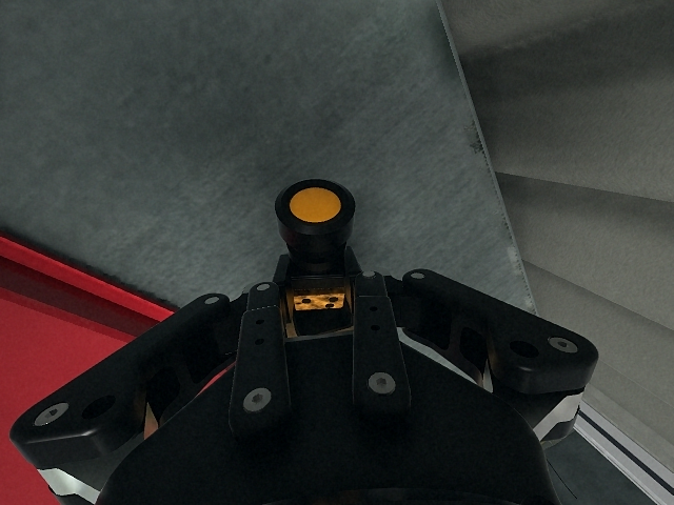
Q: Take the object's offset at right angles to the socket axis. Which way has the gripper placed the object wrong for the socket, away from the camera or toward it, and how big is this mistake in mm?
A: Away from the camera, 5 mm.
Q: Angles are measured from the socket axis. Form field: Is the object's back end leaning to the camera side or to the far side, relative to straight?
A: The back end leans 13° to the camera side.
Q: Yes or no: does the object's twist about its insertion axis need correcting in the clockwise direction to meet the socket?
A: No
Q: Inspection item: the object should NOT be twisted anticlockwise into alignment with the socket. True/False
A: False
